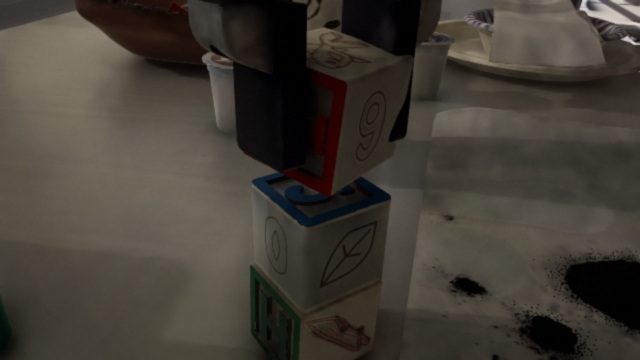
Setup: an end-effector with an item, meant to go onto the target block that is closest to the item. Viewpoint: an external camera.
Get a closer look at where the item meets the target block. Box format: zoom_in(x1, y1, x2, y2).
zoom_in(200, 0, 470, 270)
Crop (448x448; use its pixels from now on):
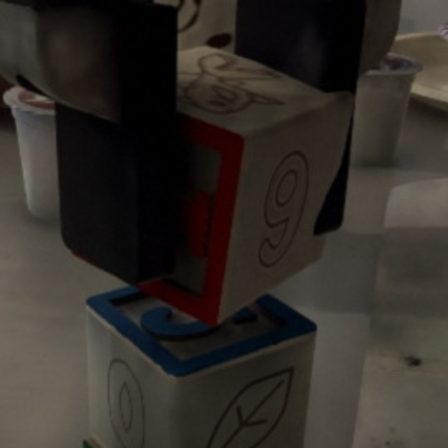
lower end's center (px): [198, 258]
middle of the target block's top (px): [199, 311]
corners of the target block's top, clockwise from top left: [81, 297], [220, 260], [322, 326], [173, 376]
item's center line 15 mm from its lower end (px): [209, 175]
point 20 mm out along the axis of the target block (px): [205, 202]
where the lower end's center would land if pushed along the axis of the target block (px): [195, 312]
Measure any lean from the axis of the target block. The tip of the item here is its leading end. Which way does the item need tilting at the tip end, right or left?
Right
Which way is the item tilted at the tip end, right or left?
Left
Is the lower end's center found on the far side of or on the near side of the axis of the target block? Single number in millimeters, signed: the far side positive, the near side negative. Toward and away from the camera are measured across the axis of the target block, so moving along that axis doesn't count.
-0.4
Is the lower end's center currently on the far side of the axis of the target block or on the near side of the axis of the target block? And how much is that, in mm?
0.4 mm to the near side
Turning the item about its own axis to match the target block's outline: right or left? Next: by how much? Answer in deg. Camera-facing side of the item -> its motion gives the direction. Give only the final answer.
18° left
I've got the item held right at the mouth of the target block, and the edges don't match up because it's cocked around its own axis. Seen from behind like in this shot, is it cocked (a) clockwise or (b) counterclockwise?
b
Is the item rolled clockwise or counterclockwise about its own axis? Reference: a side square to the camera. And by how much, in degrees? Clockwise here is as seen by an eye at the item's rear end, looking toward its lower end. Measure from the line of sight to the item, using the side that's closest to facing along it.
34° clockwise
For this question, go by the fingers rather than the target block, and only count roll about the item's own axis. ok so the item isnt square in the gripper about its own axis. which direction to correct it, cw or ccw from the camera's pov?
cw
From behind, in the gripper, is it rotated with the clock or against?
against
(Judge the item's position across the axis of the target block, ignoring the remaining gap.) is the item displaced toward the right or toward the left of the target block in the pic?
toward the left
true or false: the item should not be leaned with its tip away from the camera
true
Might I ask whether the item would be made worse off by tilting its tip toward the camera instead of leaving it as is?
No
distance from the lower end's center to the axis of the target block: 0.8 mm
